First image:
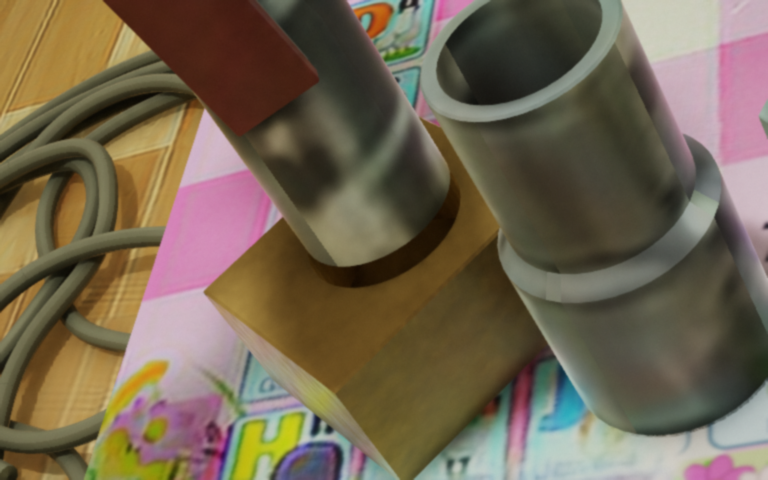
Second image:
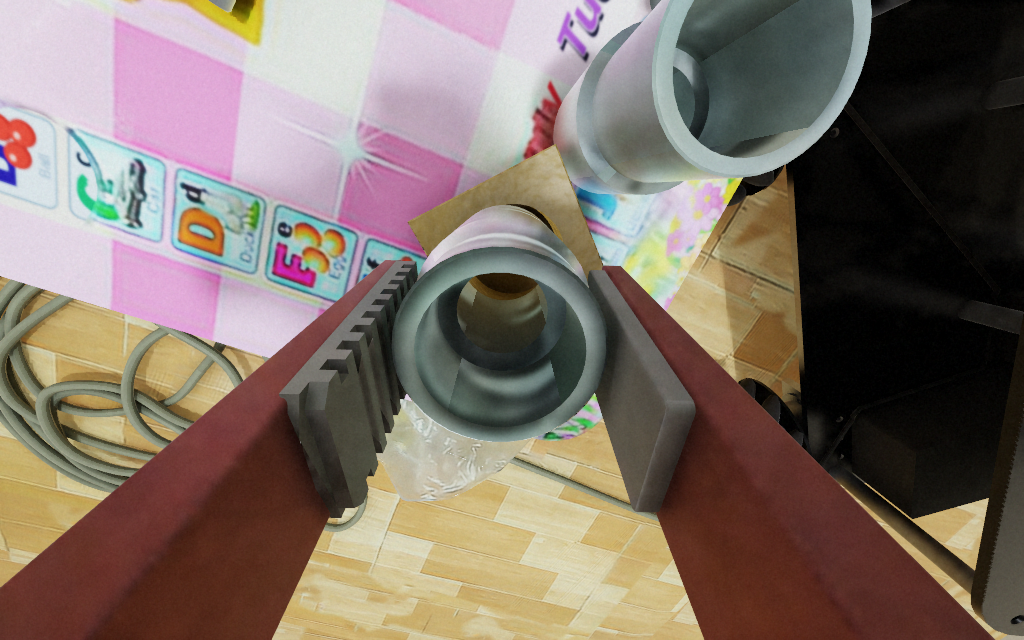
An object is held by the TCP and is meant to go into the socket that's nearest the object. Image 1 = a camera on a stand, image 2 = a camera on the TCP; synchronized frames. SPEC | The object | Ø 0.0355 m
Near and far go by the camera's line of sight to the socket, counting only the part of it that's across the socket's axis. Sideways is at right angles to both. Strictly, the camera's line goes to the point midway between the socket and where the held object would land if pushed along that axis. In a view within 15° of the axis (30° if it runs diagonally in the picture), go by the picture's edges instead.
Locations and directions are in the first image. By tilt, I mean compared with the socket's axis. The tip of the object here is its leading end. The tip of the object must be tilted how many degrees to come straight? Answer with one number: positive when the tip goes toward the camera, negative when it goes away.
-2°
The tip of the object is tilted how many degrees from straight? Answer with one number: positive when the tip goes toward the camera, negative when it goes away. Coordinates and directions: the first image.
+2°
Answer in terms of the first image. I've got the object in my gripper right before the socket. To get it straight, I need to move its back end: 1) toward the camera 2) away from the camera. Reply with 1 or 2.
1
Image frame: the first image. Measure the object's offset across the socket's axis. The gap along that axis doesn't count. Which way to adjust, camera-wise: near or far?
Near.
